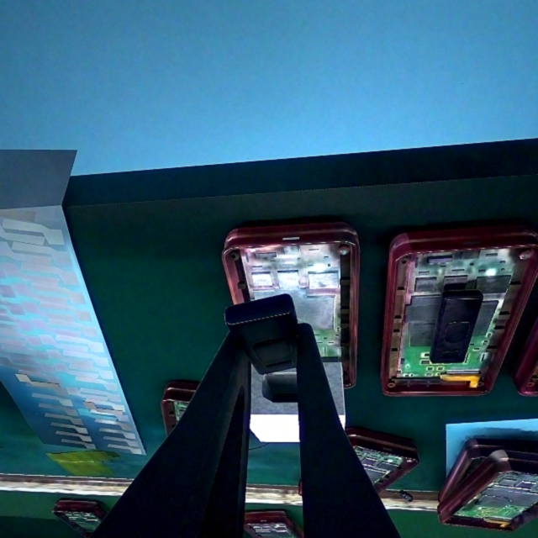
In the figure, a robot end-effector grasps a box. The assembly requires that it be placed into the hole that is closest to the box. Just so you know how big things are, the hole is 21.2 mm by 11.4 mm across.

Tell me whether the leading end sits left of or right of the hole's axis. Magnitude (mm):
Left, 0.4 mm
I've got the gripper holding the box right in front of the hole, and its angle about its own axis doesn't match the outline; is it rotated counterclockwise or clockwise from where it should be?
It's rotated 11° counterclockwise from where it should be.
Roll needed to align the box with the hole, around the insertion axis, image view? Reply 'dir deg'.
cw 11
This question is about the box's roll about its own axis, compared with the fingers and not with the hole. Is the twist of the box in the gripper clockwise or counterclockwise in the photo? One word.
counterclockwise
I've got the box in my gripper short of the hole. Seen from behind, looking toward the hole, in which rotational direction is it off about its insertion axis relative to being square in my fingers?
Counter-clockwise
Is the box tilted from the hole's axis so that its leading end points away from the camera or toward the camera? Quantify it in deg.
Away, 5°
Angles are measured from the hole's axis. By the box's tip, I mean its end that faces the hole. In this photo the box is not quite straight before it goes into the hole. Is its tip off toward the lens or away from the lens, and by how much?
Away from the lens, 5°
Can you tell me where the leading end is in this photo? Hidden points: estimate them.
(280, 363)
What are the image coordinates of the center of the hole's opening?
(289, 386)
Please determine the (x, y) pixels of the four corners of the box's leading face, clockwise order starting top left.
(255, 360), (302, 350), (306, 366), (258, 377)
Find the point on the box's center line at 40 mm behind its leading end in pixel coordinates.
(262, 318)
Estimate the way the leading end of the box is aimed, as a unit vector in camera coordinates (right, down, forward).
[0.14, 0.48, 0.86]
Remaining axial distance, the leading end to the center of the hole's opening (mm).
23.5 mm
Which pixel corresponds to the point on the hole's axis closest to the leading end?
(282, 364)
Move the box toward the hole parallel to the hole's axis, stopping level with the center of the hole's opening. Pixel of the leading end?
(288, 386)
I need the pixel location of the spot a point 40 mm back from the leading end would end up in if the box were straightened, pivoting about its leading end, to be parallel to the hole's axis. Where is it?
(260, 303)
